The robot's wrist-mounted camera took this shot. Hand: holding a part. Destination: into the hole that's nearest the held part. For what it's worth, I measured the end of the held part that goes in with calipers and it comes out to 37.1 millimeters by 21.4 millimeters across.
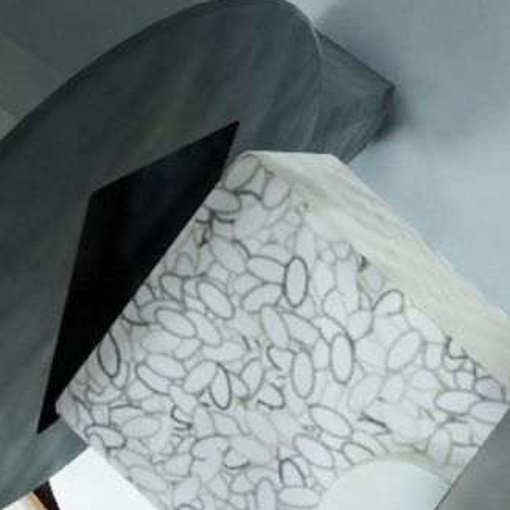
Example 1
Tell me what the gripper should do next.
Swing the part's tail end 8° toward the top of the picture, pivoting on its leading end. Twist it 21° anticlockwise, as seen from its tail end. Move the part 5.0 mm toward the bottom of the picture. Then push it straight in.
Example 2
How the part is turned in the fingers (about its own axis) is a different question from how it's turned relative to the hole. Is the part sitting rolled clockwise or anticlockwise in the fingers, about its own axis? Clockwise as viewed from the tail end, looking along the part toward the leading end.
clockwise
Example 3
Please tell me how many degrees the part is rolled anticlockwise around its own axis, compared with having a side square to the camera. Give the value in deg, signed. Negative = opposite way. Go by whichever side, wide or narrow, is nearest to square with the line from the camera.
27
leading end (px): (196, 271)
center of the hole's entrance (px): (135, 282)
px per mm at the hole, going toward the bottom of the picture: 9.0
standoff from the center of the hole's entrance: 4.7 mm
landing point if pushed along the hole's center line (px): (162, 247)
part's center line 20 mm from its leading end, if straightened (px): (338, 372)
